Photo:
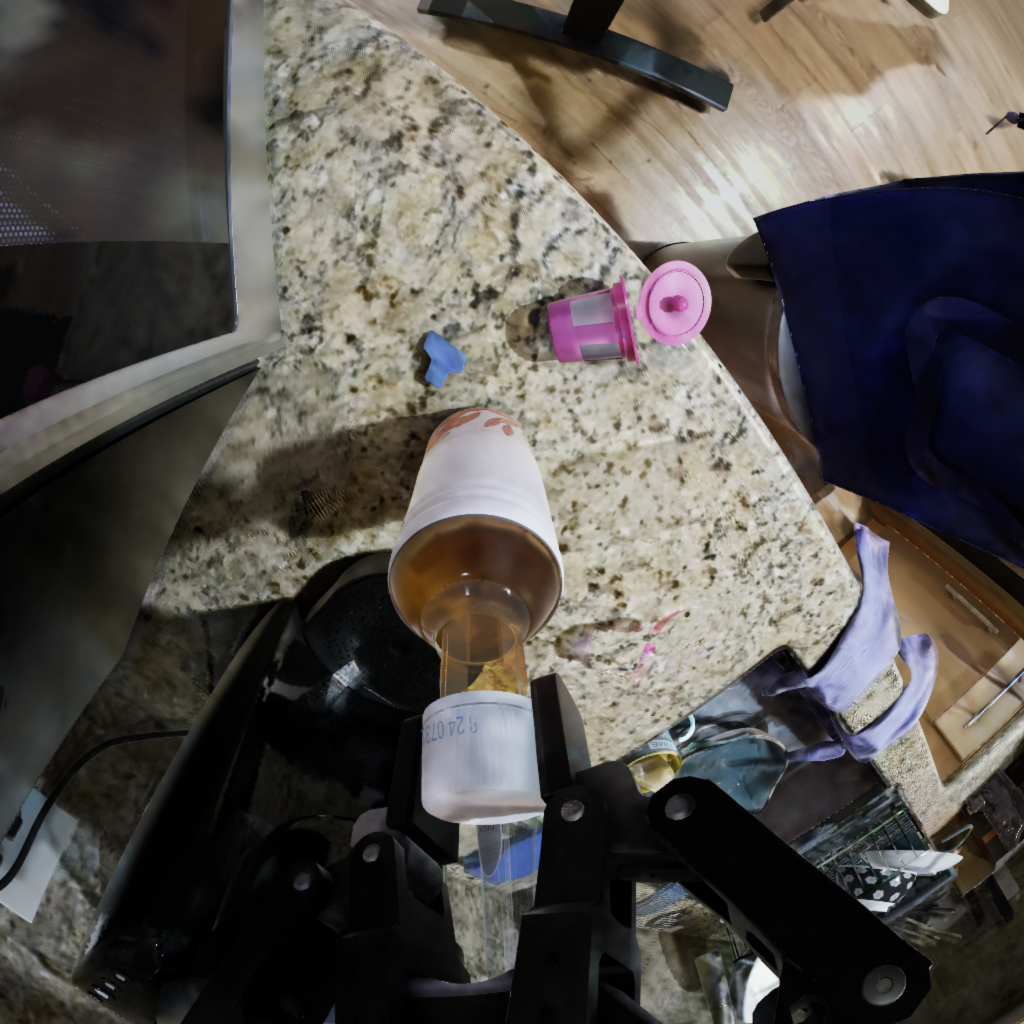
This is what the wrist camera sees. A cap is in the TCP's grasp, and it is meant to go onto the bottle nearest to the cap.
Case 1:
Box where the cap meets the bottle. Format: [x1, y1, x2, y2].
[330, 600, 580, 850]
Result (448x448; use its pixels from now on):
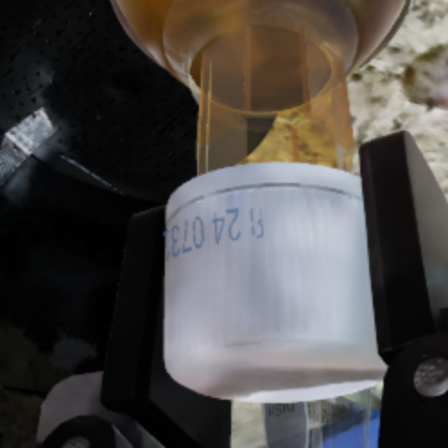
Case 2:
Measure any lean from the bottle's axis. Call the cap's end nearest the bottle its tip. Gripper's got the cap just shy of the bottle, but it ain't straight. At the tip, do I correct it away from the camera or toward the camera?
Away
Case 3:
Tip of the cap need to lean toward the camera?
No
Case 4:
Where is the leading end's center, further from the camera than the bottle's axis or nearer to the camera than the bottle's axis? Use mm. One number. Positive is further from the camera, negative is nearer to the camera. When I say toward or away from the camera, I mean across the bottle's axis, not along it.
-4.9
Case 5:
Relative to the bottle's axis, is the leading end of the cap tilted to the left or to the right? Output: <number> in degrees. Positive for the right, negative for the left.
-1
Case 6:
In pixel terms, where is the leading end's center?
[275, 212]
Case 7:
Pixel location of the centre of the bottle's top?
[274, 168]
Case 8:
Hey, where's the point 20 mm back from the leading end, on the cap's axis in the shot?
[281, 345]
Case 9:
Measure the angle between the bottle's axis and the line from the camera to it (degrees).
46°
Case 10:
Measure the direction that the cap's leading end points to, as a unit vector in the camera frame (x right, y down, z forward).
[-0.07, -0.65, 0.75]
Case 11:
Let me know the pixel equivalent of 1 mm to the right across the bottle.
6.5
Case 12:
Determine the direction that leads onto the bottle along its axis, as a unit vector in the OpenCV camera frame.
[-0.06, -0.43, 0.90]
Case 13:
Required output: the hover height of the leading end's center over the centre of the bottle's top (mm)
13.7 mm
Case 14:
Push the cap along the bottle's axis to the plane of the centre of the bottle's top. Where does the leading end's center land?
[273, 146]
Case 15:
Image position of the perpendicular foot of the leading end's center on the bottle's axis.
[276, 234]
